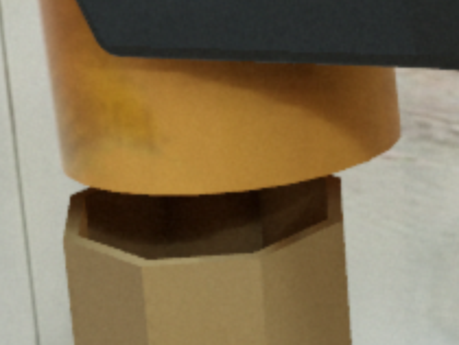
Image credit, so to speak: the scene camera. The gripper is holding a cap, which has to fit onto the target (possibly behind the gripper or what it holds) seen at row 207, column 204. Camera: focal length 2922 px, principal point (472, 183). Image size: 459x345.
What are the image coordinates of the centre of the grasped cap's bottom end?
(231, 145)
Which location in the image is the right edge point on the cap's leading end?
(403, 129)
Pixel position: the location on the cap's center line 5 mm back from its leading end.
(226, 96)
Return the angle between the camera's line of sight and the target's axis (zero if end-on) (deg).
68
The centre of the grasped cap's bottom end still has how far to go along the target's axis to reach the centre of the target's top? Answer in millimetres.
3.4 mm
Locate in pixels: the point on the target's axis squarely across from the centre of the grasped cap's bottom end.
(201, 174)
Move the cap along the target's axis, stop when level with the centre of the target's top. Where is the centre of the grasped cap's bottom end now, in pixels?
(234, 178)
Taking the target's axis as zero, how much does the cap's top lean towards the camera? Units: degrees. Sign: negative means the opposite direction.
-6
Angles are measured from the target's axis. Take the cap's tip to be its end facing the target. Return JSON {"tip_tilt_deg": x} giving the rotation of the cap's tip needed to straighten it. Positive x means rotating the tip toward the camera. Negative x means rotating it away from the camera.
{"tip_tilt_deg": -6}
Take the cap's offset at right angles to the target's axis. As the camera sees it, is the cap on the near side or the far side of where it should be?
the far side
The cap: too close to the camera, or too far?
Too far
